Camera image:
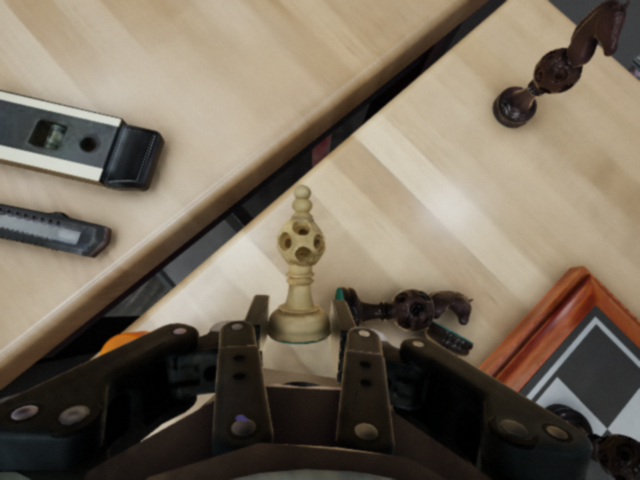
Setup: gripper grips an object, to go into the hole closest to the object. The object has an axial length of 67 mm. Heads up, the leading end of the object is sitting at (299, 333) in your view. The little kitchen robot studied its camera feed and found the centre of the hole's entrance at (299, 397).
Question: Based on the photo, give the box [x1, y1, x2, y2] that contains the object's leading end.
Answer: [267, 323, 331, 345]
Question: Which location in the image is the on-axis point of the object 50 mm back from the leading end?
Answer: (300, 224)
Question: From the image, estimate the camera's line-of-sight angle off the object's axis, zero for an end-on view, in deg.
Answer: 71°
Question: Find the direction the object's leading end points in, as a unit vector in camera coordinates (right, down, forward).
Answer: [-0.02, 1.00, 0.09]
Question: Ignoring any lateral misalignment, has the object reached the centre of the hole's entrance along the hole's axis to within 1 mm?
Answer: No
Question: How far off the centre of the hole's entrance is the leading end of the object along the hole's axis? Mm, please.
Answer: 28.5 mm
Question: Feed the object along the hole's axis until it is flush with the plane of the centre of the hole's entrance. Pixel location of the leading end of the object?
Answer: (297, 393)
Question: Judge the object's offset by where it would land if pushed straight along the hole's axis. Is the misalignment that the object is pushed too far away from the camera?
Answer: Yes
